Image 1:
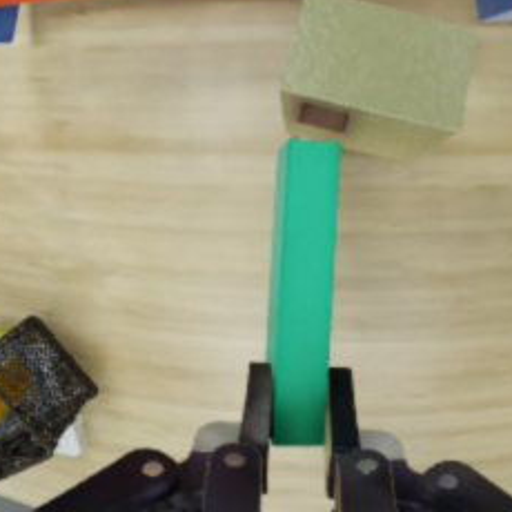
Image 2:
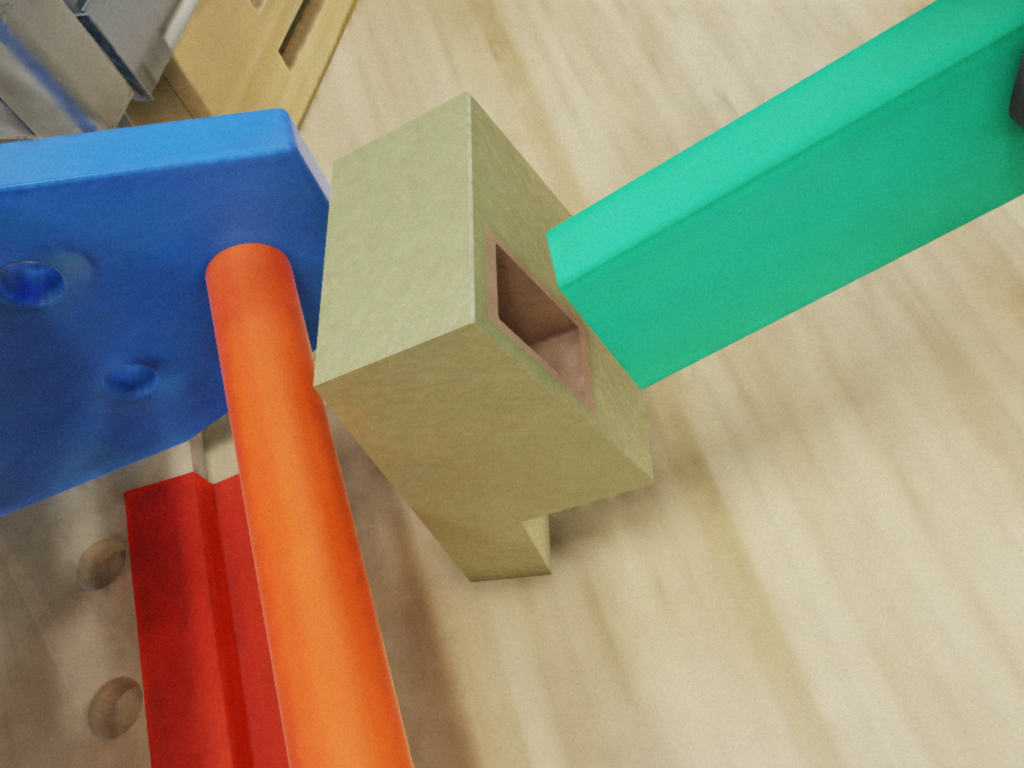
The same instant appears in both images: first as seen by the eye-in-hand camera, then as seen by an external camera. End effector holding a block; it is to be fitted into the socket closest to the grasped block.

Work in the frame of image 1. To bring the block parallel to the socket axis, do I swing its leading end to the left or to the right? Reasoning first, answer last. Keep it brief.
Leading end at [306, 146]
50 mm back along its center line: [297, 309]
If it were straight, that would be at [267, 305]
The difference has a component of 30.2 px to the right
At about 3.35 px/mm, that's 30.2 / 3.35 = 9.0 mm
Its back end leans asin(9.0 / 50) = 10° that way, so its leading end points to the left
Answer: Right
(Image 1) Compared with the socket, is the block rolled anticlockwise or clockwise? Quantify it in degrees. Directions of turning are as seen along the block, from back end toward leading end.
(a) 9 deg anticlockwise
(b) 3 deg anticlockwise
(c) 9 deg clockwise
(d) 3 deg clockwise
c
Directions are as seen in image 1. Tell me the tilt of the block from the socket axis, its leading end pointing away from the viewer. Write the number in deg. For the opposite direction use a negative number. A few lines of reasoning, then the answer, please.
If it were straight, the block would be seen about 81° from end-on
It's seen about 82° from end-on
Its back end leans 82 - 81 = 1° away from the viewer, so its leading end points toward the viewer
Answer: -1
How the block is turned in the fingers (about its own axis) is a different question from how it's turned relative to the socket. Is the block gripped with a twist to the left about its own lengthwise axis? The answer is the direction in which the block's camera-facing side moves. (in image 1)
No
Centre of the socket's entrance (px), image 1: [321, 117]
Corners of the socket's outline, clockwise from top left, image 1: [296, 100], [351, 113], [342, 132], [297, 121]
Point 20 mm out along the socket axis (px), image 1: [306, 179]
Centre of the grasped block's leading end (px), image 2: [593, 313]
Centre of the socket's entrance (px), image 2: [542, 323]
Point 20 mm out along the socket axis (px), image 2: [646, 283]
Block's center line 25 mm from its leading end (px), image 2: [728, 239]
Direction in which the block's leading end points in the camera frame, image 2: [-0.84, 0.45, 0.31]
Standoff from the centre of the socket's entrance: 10.1 mm
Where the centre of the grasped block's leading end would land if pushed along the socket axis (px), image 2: [541, 333]
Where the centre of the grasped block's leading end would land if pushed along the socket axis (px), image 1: [314, 115]
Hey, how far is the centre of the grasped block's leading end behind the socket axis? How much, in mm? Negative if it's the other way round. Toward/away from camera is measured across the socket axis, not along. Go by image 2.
-1.8
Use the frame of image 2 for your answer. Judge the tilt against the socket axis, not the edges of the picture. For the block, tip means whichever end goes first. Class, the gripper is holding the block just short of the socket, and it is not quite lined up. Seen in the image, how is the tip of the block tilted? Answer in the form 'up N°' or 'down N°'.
down 8°
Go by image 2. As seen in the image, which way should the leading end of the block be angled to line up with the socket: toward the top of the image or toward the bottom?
top
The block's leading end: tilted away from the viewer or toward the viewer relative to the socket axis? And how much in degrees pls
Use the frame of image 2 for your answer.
7 deg toward
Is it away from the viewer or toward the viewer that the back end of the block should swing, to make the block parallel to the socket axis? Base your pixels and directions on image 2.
Toward
